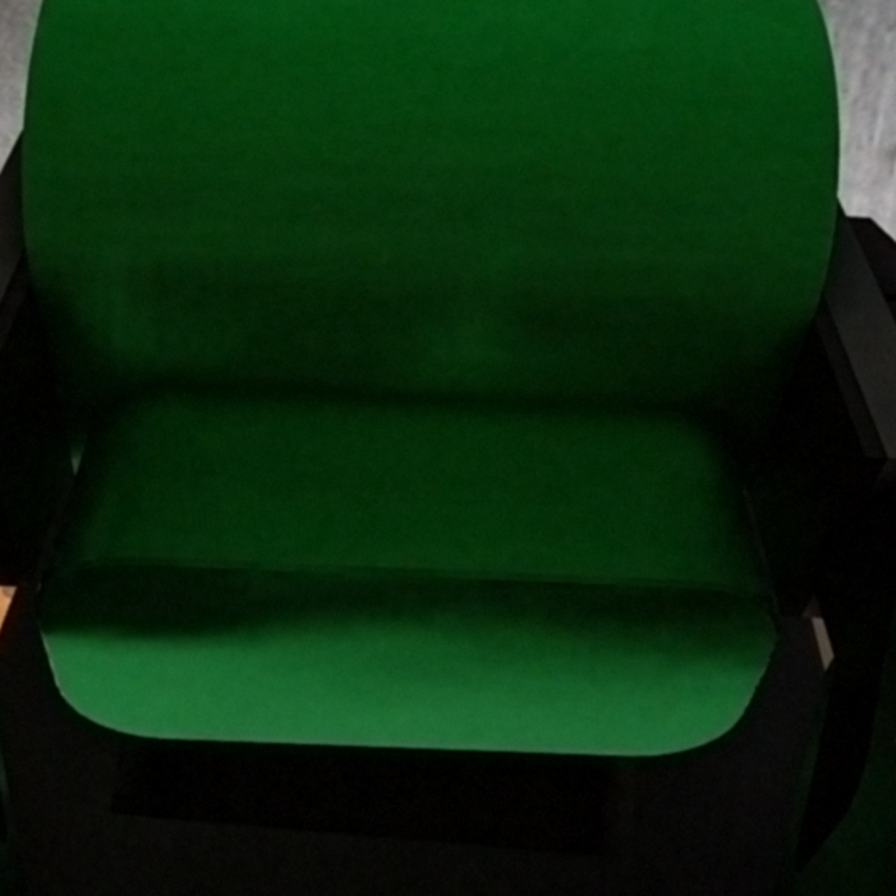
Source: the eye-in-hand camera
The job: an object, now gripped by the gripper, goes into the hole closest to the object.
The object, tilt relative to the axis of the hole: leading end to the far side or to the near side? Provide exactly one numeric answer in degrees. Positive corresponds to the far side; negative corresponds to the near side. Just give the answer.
-1
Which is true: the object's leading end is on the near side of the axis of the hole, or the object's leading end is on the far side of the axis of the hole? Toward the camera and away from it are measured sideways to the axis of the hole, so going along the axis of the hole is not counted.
Near side
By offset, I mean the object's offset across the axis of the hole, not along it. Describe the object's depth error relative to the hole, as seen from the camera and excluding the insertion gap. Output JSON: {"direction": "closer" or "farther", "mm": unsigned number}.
{"direction": "closer", "mm": 5.7}
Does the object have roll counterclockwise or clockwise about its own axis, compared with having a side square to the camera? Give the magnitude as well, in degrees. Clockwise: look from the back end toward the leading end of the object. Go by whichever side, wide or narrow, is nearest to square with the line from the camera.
Counterclockwise, 2°
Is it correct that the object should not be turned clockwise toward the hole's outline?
No
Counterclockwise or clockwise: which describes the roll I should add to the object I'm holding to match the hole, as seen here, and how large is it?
Clockwise, 3°.
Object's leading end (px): (405, 499)
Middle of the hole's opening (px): (390, 610)
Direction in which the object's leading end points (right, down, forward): [-0.06, 0.80, 0.60]
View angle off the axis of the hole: 30°
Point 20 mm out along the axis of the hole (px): (396, 520)
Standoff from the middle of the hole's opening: 32.3 mm
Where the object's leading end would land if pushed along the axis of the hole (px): (393, 651)
